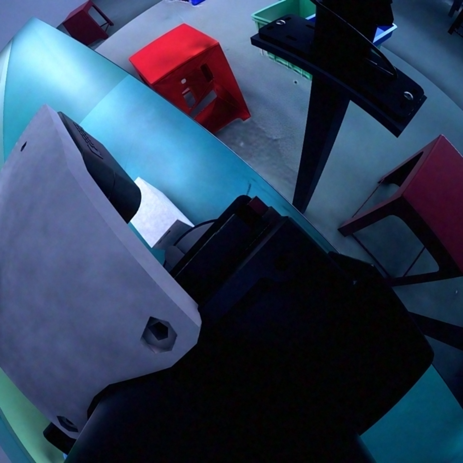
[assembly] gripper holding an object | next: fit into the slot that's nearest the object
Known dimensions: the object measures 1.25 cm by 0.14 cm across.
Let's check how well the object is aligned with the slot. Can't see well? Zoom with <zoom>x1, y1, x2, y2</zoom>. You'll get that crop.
<zoom>110, 200, 210, 300</zoom>
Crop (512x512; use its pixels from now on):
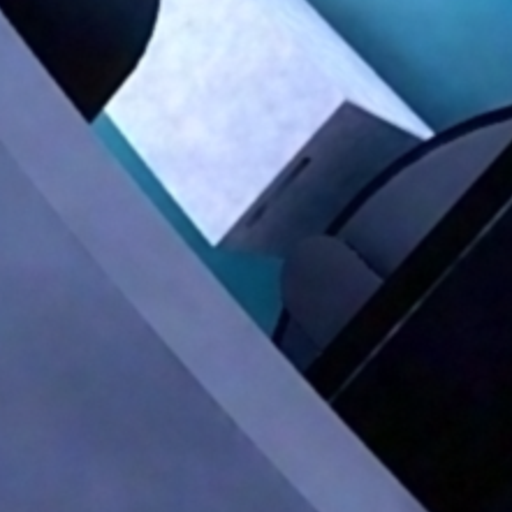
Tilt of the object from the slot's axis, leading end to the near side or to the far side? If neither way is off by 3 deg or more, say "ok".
far side
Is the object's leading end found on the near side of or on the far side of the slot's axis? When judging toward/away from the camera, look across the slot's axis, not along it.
far side
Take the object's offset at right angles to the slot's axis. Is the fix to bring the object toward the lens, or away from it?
Toward the lens, 1 mm.
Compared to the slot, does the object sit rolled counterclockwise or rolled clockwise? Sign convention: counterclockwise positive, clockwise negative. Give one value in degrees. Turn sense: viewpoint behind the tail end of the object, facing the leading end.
-2.7
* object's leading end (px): (294, 249)
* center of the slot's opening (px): (276, 193)
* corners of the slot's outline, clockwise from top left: (305, 156), (312, 159), (249, 229), (241, 227)
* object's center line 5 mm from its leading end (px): (316, 275)
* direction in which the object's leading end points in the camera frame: [-0.69, -0.64, 0.33]
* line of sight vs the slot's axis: 64.9 deg
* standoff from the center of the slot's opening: 7 mm
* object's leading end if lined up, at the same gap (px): (309, 231)
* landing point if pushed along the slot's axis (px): (261, 211)
